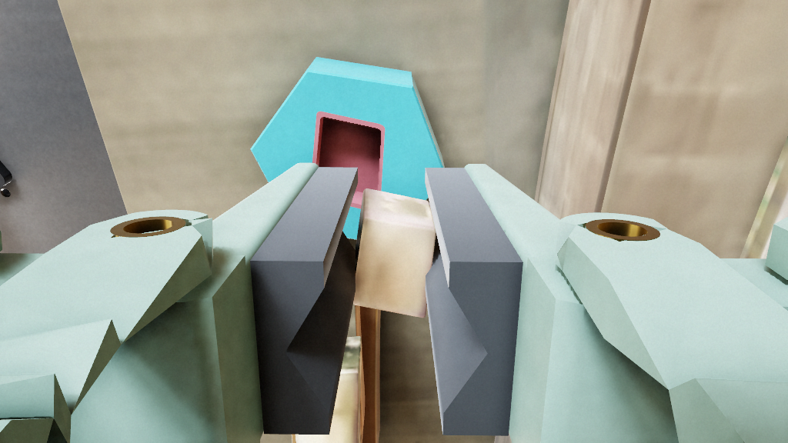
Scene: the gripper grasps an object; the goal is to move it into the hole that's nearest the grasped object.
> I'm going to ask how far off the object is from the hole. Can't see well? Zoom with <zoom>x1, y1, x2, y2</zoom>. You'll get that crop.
<zoom>270, 30, 550, 310</zoom>
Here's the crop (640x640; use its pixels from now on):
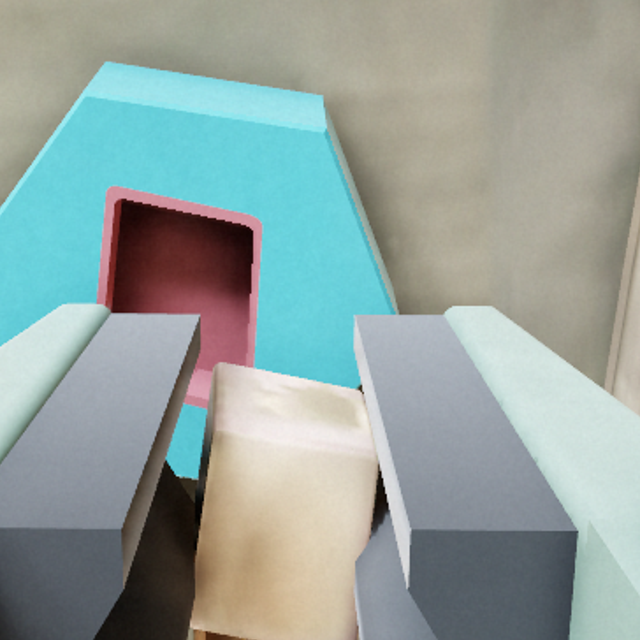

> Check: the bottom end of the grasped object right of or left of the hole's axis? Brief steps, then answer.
Leading end at [282, 475], hole at [181, 307]
Gap along the axis ≈ 29.3 mm
Pushed straight in, it lands at [283, 347]
Its miss has a component of 104.9 px right
Scale that way ≈ 9.1 px/mm
Offset = 104.9 / 9.1 = 11.5 mm
Answer: Right

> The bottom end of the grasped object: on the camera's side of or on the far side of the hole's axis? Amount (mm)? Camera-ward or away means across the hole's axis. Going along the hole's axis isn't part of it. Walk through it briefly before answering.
Leading end at [282, 475], hole at [181, 307]
Gap along the axis ≈ 29.3 mm
Pushed straight in, it lands at [283, 347]
Its miss has a component of 29.0 px away from the camera
Scale that way ≈ 8.45 px/mm
Offset = 29.0 / 8.45 = 3.4 mm
Answer: Far side, 3.4 mm
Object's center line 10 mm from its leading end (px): [281, 534]
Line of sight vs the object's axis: 28 deg
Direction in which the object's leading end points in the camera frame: [0.01, -0.45, 0.89]
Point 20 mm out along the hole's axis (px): [165, 383]
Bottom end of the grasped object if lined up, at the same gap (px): [155, 428]
